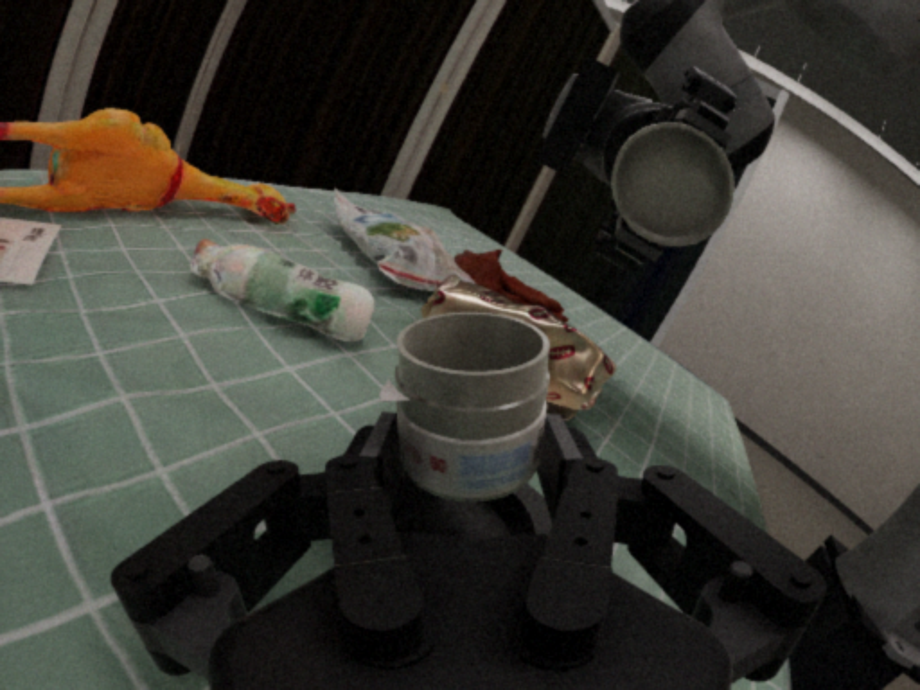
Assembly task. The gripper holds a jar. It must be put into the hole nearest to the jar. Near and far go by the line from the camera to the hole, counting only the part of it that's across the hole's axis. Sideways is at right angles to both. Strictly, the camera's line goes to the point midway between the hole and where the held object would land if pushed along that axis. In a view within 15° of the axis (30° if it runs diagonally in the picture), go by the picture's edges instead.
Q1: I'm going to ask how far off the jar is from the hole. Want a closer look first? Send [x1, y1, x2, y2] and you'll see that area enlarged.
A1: [230, 290, 630, 690]
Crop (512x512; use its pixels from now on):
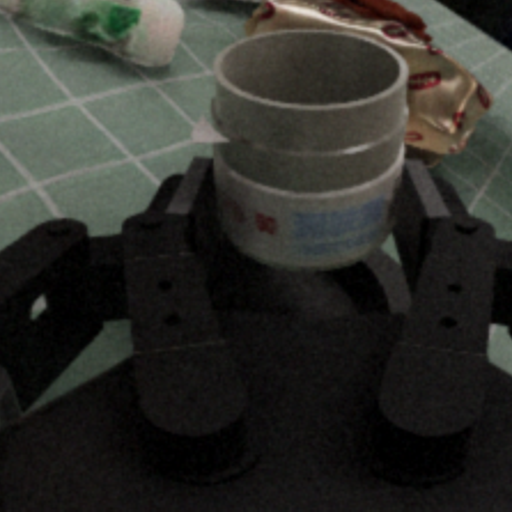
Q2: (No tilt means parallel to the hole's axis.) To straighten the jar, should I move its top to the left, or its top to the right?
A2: Top to the right
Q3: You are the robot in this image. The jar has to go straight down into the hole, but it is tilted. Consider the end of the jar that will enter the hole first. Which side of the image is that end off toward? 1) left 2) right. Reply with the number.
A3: 2
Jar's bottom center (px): (306, 216)
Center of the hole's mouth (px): (318, 285)
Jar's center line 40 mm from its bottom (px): (310, 85)
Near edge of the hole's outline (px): (286, 334)
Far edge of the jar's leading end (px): (333, 172)
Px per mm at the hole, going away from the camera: 2.1
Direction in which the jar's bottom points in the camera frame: [-0.01, 0.91, 0.41]
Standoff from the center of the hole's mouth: 21.8 mm
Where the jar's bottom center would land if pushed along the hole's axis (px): (273, 266)
